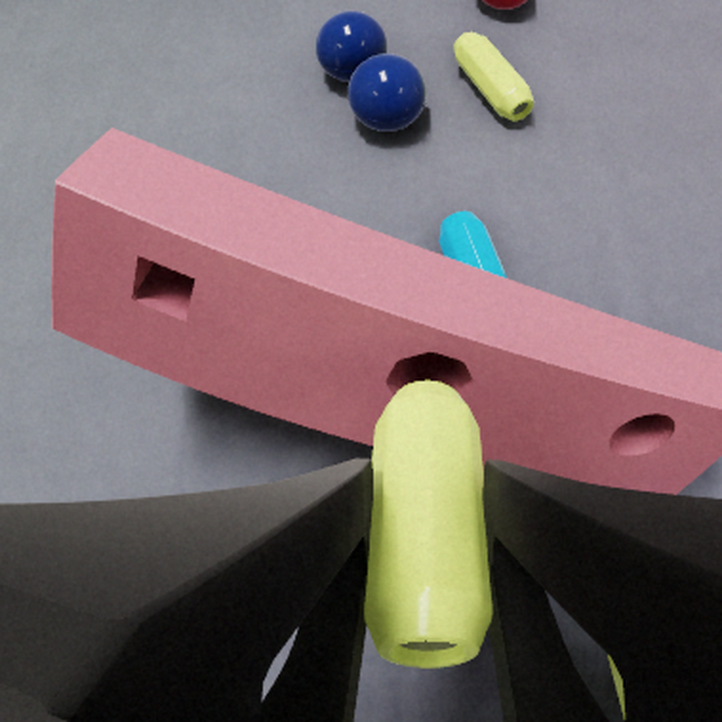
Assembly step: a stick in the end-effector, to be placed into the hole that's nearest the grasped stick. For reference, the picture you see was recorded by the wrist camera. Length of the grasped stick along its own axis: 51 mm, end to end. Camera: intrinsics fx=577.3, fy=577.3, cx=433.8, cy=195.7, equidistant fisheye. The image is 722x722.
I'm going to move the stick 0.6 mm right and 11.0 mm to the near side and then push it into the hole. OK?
Not yet. That move goes the wrong way. Tilt the stick's back end 6° to the far side, pivoting on its leading end. Move the stick 0.6 mm right and 11.0 mm to the far side. Then guide it straight in.
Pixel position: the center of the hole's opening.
(429, 382)
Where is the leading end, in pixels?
(427, 405)
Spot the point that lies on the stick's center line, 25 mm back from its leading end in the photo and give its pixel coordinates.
(427, 508)
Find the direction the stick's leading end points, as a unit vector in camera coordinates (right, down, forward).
[-0.01, -0.40, 0.91]
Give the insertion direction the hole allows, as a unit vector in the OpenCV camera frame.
[-0.01, -0.49, 0.87]
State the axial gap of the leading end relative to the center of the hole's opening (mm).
15.8
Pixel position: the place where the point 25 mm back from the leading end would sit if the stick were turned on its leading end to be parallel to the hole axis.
(427, 516)
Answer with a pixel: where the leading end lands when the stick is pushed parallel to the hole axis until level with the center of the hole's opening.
(427, 348)
